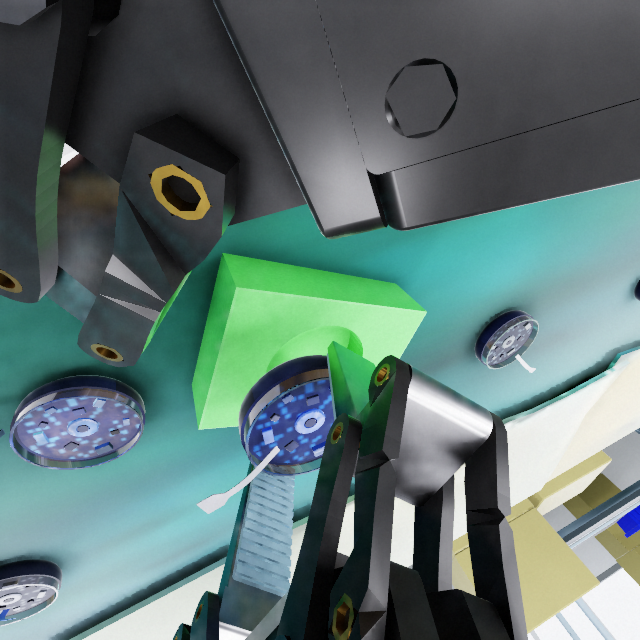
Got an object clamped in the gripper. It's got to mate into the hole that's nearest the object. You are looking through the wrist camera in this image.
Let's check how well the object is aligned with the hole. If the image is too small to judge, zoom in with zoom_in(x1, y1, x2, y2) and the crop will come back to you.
zoom_in(120, 220, 420, 520)
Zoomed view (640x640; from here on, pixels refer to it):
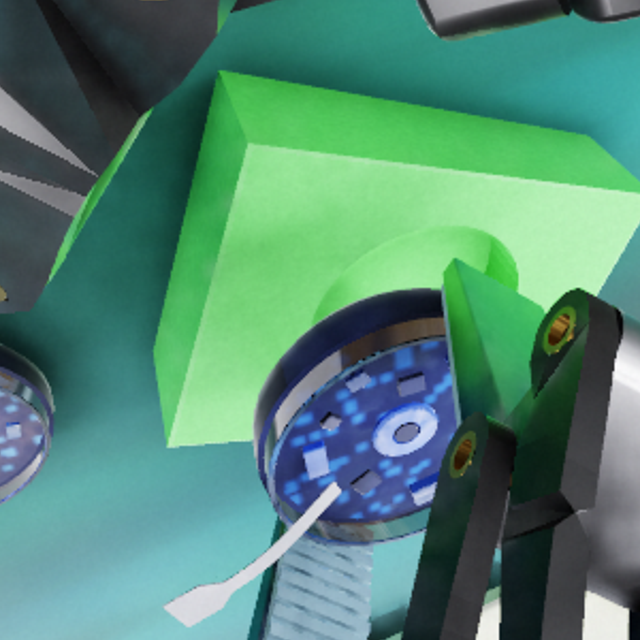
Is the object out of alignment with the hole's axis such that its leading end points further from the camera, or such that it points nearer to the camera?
further
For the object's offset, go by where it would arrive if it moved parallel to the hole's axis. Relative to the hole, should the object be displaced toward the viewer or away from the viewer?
Away from the viewer
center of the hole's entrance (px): x=418, y=316
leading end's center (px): x=385, y=385
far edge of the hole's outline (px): x=446, y=376
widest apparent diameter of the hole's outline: 226 px
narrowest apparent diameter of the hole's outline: 146 px
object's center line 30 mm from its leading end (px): x=429, y=484
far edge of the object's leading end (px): x=422, y=451
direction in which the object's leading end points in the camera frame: [-0.35, -0.51, 0.79]
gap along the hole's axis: 33 mm
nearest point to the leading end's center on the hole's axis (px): x=465, y=400
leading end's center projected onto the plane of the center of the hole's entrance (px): x=344, y=296
